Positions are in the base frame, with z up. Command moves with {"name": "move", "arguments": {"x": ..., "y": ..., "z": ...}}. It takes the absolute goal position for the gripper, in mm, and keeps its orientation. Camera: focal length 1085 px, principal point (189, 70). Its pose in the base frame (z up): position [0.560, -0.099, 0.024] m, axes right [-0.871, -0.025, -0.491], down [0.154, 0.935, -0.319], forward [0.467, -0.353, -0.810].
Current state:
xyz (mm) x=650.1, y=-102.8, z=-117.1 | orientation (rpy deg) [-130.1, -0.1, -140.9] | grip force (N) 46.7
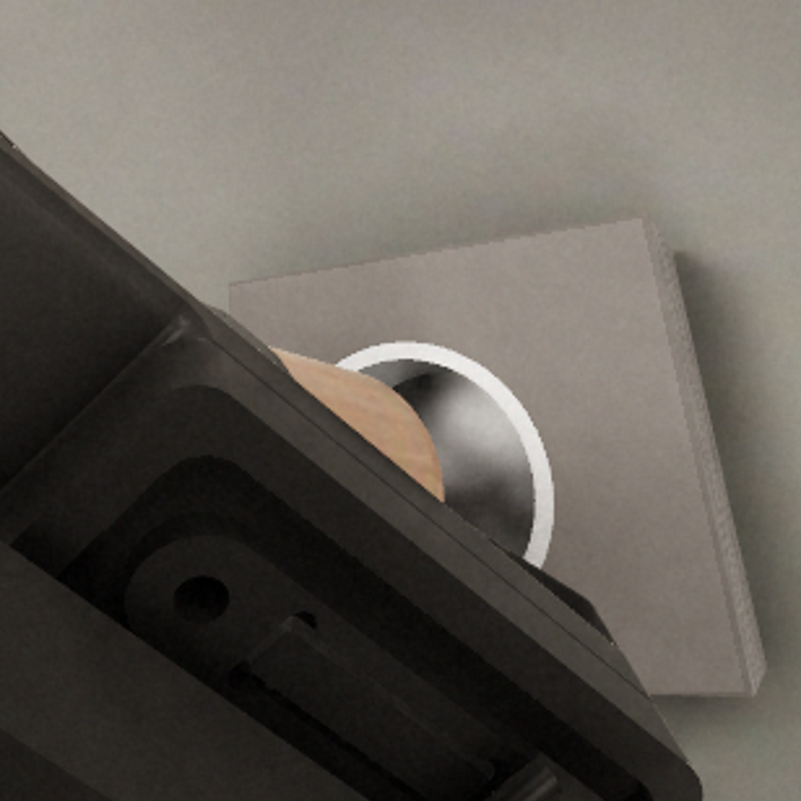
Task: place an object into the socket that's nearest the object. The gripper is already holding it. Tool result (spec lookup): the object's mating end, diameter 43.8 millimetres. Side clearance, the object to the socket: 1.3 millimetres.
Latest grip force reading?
46.7 N
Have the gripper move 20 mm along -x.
{"name": "move", "arguments": {"x": 630.1, "y": -102.8, "z": -117.1}}
